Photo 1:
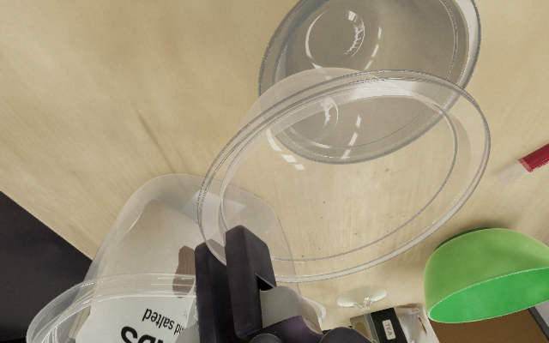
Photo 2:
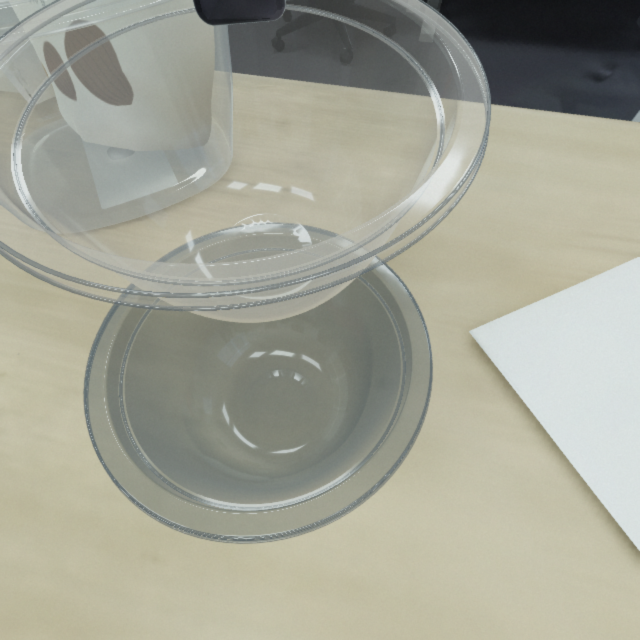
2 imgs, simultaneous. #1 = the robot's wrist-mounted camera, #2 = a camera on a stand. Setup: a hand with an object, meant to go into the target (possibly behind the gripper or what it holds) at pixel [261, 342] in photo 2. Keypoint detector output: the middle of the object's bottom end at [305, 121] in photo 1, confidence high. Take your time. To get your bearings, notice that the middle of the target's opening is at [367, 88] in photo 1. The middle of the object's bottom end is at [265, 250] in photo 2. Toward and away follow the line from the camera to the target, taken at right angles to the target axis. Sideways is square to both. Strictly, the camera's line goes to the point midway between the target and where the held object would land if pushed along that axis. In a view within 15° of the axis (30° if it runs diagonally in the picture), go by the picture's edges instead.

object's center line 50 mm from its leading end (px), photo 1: [342, 203]
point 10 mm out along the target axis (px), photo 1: [374, 101]
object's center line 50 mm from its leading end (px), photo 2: [231, 92]
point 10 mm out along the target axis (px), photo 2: [255, 323]
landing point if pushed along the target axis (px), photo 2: [267, 259]
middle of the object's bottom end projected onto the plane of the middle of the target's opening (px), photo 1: [303, 116]
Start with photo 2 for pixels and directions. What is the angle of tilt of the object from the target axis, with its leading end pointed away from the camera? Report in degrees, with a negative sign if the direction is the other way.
+5
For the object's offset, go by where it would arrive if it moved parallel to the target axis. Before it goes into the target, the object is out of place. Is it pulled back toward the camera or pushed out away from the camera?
Pushed out
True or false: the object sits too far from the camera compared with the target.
True
